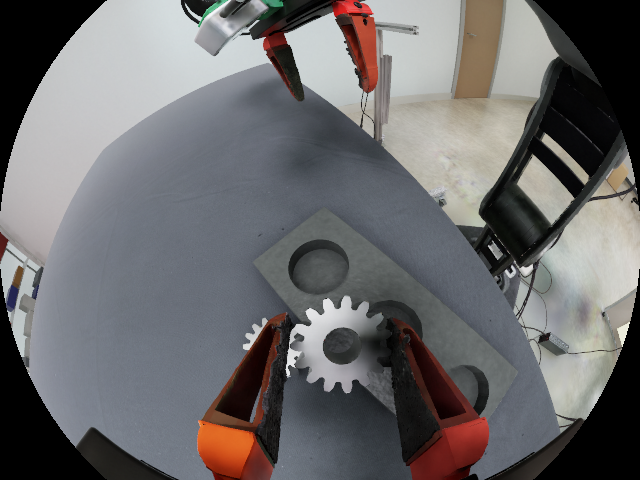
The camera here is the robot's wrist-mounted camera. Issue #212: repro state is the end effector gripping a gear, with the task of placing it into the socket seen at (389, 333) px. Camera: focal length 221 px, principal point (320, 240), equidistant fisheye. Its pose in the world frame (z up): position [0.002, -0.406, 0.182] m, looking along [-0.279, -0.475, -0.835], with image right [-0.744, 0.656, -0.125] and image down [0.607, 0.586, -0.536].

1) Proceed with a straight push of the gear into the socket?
No. Swing the gear's tail end 6° to the left and 14° toward the top of the picture, pivoting on its leading end. Shift the gear 32 mm to the right and 5 mm toward the top of the picture. Then slide it straight in.
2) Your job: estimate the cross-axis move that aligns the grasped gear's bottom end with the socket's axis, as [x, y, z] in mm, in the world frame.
[-26.9, 17.3, 0.0]
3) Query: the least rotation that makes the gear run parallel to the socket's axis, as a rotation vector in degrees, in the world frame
[15, -5, 0]
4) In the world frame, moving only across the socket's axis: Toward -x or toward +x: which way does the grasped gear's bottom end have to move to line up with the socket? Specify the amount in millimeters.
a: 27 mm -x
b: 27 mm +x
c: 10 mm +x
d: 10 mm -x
a
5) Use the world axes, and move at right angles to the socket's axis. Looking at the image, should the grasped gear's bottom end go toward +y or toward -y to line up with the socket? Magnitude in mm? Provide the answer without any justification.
+y, 17 mm
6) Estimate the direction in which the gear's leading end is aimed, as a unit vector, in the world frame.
[-0.09, -0.25, -0.96]
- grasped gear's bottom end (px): (338, 338)
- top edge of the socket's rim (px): (386, 300)
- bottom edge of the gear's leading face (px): (338, 377)
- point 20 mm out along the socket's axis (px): (395, 327)
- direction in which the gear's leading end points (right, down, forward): [0.02, 0.32, 0.95]
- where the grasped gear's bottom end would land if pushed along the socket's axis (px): (340, 343)
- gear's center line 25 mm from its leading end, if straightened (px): (335, 331)
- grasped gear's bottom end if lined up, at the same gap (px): (398, 325)
